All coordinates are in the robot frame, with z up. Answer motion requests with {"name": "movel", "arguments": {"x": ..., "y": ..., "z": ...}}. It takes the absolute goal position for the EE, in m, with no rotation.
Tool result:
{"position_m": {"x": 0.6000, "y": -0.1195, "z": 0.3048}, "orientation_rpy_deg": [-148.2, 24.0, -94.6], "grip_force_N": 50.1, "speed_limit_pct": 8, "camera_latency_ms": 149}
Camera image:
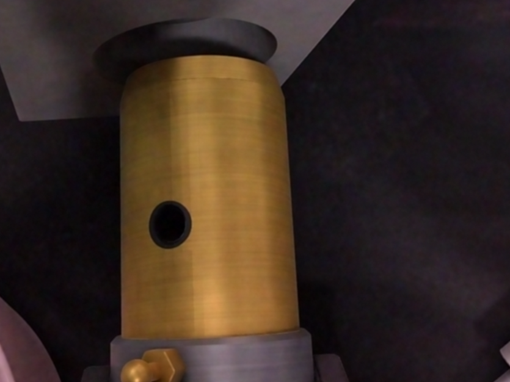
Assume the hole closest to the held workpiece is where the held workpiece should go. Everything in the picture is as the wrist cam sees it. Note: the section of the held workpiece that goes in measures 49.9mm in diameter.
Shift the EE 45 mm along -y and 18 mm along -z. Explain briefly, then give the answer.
Now at {"x": 0.6000, "y": -0.1195, "z": 0.3048}
Move by {"x": 0.0000, "y": -0.0450, "z": -0.0180}
x: 0.6000 + 0.0000 = 0.6000
y: -0.1195 - 0.0450 = -0.1645
z: 0.3048 - 0.0180 = 0.2868
Final answer: {"name": "movel", "arguments": {"x": 0.6000, "y": -0.1645, "z": 0.2868}}
